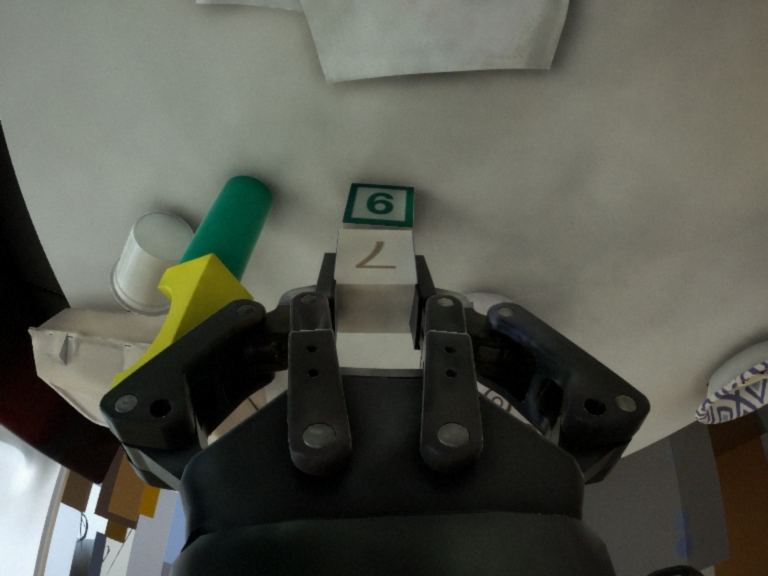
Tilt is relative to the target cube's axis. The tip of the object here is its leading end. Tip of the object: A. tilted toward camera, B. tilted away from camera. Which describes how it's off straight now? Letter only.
B
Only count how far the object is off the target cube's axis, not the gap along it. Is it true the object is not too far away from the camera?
Yes
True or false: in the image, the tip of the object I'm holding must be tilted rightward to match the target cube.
True
